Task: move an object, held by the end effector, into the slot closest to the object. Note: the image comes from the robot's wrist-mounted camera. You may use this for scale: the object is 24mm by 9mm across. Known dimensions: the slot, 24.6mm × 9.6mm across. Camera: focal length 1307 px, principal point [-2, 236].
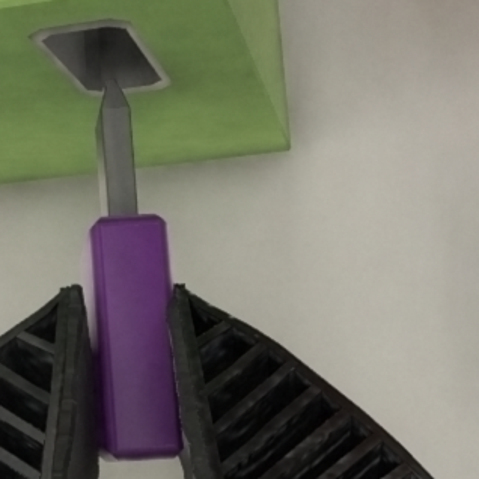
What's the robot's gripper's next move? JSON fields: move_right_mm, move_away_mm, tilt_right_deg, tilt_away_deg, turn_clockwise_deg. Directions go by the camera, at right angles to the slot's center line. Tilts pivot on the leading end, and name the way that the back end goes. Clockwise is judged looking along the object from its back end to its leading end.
{"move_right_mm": -0.3, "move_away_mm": -5.6, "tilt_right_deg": 0, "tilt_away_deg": 0, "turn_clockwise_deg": -17}
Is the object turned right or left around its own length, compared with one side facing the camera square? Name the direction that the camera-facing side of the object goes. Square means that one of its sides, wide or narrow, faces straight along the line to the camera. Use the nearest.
right
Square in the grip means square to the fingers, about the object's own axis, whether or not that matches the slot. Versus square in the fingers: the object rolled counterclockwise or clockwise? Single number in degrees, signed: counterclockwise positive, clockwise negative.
-7
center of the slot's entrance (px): [105, 61]
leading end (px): [109, 87]
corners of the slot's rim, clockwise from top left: [37, 36], [122, 24], [164, 83], [90, 93]
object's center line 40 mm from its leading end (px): [134, 417]
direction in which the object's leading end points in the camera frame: [-0.06, -0.98, 0.17]
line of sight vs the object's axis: 74 degrees
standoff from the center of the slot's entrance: 1.6 mm
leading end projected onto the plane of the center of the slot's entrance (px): [108, 74]
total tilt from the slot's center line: 0 degrees
